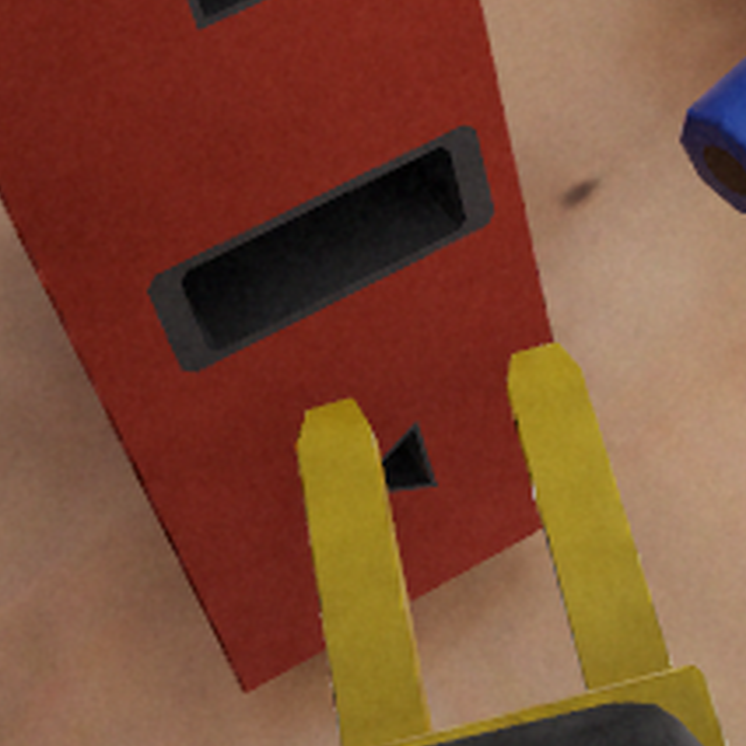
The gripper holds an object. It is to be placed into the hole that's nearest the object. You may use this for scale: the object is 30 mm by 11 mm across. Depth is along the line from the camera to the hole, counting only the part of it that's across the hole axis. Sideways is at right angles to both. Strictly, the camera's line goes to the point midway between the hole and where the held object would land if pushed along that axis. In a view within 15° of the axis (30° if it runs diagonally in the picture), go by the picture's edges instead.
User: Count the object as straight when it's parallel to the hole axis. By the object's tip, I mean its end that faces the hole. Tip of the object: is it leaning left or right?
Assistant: Right.

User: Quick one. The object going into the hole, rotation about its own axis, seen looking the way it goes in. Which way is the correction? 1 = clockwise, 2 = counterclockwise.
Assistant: 1

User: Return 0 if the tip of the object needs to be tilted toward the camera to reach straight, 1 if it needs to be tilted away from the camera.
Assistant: 1

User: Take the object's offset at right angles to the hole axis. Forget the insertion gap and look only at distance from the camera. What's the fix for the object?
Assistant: Move it away from the camera.
